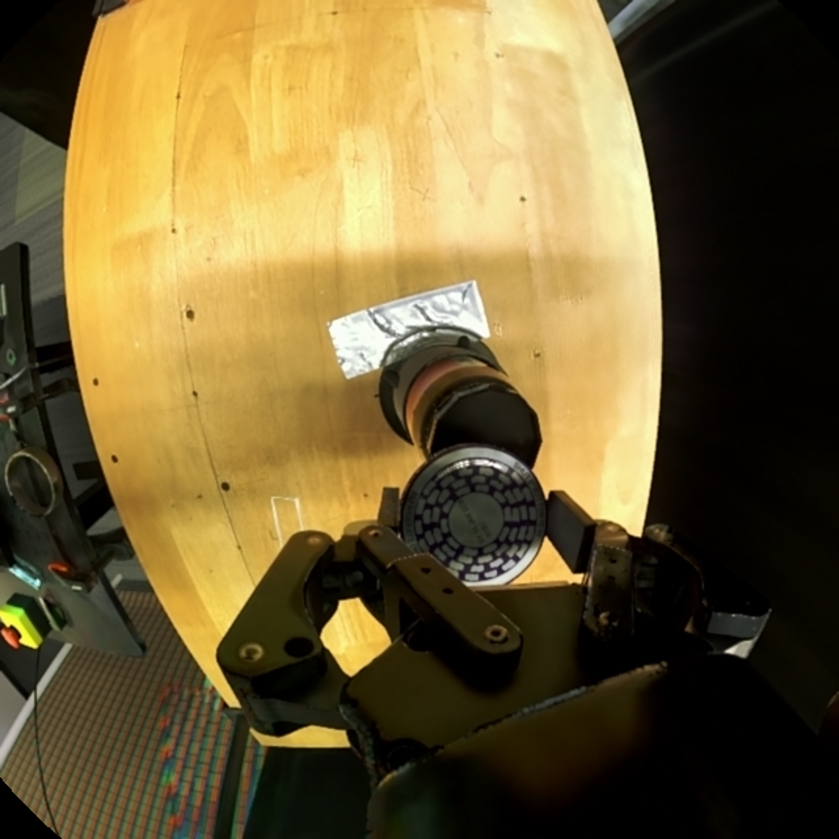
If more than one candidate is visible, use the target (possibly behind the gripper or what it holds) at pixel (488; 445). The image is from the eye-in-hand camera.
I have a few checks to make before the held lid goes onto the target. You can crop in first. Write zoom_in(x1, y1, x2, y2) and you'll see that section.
zoom_in(310, 290, 640, 620)
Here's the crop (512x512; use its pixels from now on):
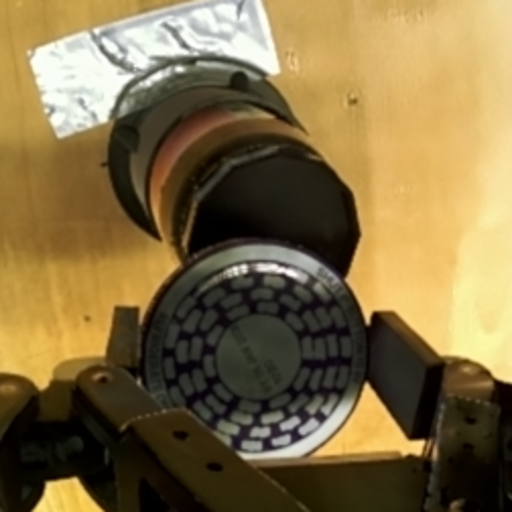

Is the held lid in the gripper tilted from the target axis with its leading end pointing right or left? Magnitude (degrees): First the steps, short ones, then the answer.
Leading end at (253, 354)
10 mm back along its center line: (260, 358)
If it were straight, that would be at (262, 372)
The difference has a component of 1.7 px left
At about 3.56 px/mm, that's 1.7 / 3.56 = 0.5 mm
Its back end leans asin(0.5 / 10) = 3° that way, so its leading end points right
Answer: 3° right

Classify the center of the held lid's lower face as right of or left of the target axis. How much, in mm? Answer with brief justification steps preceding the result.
Leading end at (253, 354), target at (277, 241)
Gap along the axis ≈ 32.4 mm
Pushed straight on, it lands at (230, 305)
Its miss has a component of 43.8 px left
Scale that way ≈ 2.92 px/mm
Offset = 43.8 / 2.92 = 15.0 mm
Answer: 15.0 mm left

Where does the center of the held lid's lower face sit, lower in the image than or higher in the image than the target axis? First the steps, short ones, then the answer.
Leading end at (253, 354), target at (277, 241)
Gap along the axis ≈ 32.4 mm
Pushed straight on, it lands at (230, 305)
Its miss has a component of 61.9 px down in the image
Scale that way ≈ 2.77 px/mm
Offset = 61.9 / 2.77 = 22.3 mm
Answer: lower

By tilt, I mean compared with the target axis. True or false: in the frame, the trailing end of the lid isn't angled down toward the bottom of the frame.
True

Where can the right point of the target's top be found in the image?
(361, 237)

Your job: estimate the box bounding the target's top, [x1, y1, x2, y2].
[186, 151, 361, 322]

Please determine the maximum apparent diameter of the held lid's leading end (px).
230

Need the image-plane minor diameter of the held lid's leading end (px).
221

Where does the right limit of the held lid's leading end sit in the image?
(362, 344)

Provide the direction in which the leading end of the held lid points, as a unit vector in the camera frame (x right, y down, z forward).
[-0.06, 0.15, 0.99]

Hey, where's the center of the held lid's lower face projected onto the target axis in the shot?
(310, 280)
